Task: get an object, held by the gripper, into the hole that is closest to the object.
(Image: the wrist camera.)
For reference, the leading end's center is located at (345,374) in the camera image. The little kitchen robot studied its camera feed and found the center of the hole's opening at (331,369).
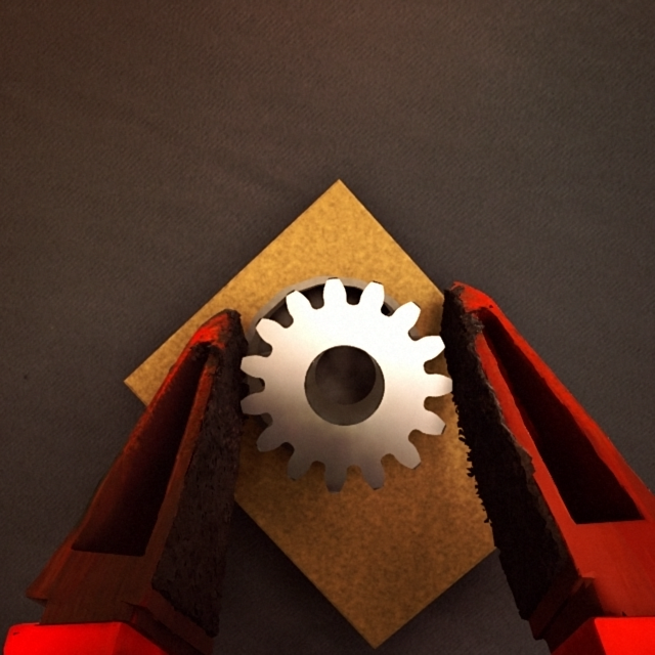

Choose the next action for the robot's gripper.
Tilt the object's rear end 5.0 degrees toward the bottom of the picture, pivoting on its leading end. Move the object 3.5 mm to the left and 0.8 mm toward the top of the picture. Then guide it straight in.
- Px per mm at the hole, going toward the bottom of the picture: 3.9
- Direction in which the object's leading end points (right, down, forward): [0.05, 0.01, 1.00]
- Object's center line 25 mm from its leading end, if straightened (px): (346,396)
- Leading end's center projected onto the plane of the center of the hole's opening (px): (345,372)
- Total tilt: 5.1 degrees
